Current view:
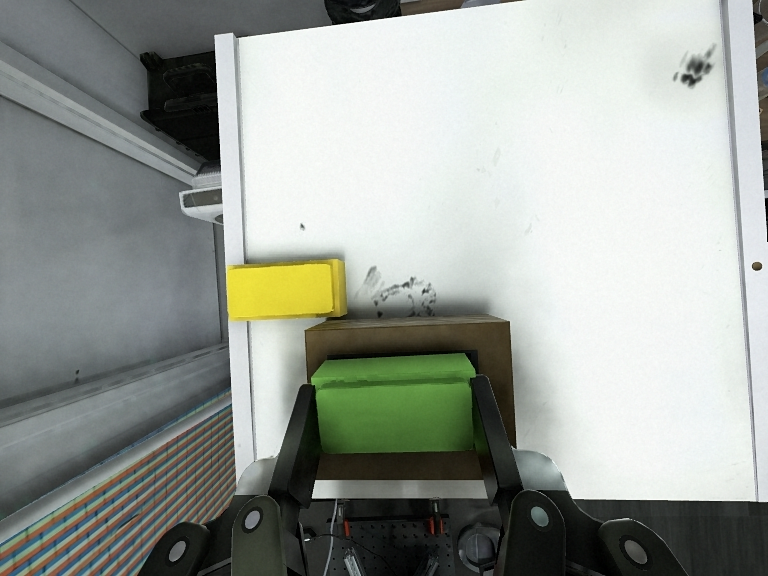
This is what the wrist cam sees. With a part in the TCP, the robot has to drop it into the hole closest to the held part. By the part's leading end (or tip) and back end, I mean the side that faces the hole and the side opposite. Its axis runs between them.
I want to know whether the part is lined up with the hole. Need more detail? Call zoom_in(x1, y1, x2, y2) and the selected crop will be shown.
zoom_in(270, 240, 550, 520)
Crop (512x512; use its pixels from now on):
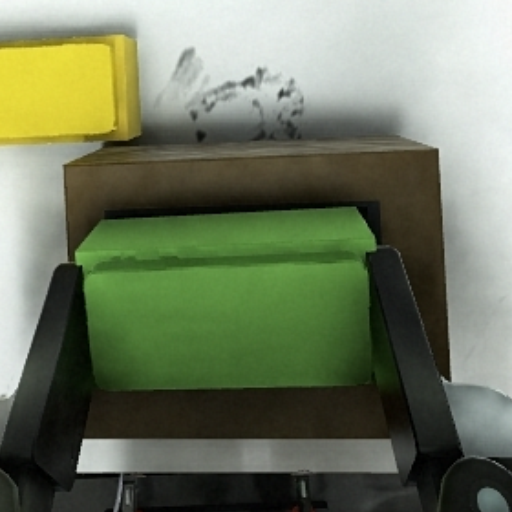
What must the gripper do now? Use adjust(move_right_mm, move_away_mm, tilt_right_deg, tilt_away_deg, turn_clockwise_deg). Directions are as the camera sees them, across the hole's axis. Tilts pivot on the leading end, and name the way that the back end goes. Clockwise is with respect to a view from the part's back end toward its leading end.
adjust(3.1, 0.6, 0, -5, 1)
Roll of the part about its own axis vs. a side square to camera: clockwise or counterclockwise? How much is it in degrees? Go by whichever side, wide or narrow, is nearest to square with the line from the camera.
counterclockwise, 9 degrees
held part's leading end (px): (230, 274)
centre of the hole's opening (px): (242, 274)
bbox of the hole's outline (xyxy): [115, 206, 374, 339]
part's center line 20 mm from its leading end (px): (226, 318)
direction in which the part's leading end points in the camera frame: [0.08, -0.09, 0.99]
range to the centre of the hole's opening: 13.7 cm
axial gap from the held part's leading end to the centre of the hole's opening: 2.4 mm
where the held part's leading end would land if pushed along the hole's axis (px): (230, 271)
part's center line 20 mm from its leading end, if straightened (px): (227, 309)
